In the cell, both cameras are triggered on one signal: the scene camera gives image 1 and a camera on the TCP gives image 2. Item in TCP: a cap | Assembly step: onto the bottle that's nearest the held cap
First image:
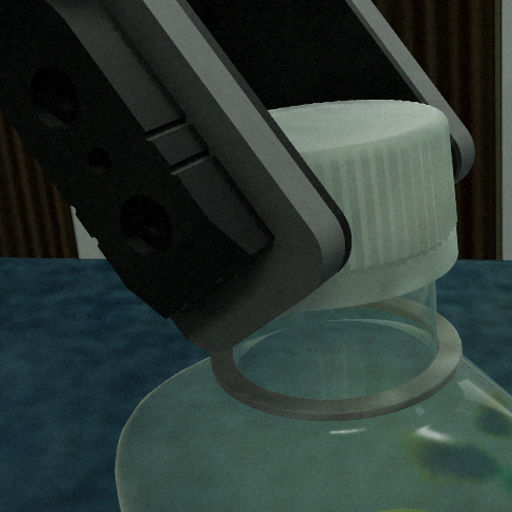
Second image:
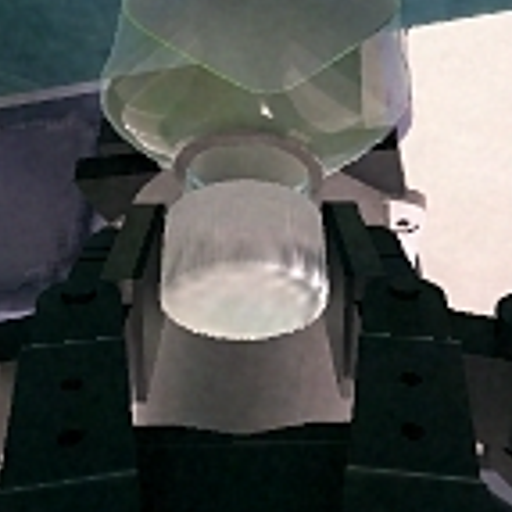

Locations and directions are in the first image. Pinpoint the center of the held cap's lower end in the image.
[326, 262]
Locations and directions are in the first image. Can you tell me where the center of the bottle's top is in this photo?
[333, 344]
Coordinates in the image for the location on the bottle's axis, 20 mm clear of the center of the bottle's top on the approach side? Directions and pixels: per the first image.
[323, 198]
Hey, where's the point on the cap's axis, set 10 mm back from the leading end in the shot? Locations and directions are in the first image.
[317, 184]
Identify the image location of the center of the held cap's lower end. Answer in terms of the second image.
[244, 226]
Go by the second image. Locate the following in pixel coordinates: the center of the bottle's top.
[248, 178]
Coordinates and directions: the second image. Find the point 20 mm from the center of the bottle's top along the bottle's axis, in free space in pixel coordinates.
[242, 264]
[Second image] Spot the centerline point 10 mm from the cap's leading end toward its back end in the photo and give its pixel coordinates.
[244, 269]
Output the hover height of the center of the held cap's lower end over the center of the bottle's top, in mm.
11.5
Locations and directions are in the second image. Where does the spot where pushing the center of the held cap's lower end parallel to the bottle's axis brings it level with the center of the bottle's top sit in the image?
[247, 178]
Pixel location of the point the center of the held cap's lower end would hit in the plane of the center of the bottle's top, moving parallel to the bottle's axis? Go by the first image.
[331, 344]
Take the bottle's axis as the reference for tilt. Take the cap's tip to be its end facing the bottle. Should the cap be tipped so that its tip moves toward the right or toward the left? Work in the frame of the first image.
Its tip should move toward the left.
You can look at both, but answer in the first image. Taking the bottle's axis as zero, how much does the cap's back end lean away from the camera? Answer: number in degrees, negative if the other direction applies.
5
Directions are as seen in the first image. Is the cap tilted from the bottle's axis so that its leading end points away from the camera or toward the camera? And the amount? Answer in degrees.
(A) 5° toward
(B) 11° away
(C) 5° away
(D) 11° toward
A
